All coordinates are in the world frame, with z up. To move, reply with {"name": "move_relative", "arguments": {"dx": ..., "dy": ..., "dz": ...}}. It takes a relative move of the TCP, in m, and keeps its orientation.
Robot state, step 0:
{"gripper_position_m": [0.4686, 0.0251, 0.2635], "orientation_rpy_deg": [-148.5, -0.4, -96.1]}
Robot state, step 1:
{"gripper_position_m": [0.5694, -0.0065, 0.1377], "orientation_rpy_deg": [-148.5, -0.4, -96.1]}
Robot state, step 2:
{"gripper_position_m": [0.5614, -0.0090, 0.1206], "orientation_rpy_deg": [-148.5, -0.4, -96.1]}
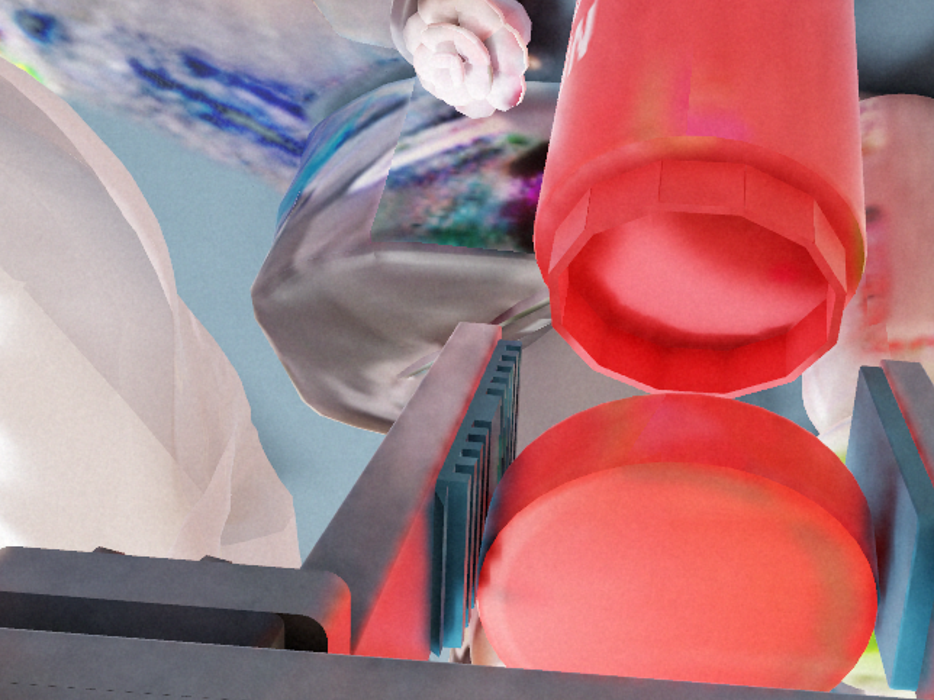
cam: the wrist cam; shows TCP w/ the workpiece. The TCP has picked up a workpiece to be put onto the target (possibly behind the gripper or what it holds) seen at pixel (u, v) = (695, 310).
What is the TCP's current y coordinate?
-0.0090
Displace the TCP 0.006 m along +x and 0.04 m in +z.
{"name": "move_relative", "arguments": {"dx": 0.0060, "dy": 0.0000, "dz": 0.0400}}
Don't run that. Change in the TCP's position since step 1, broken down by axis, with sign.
[-0.0080, -0.0025, -0.0171]
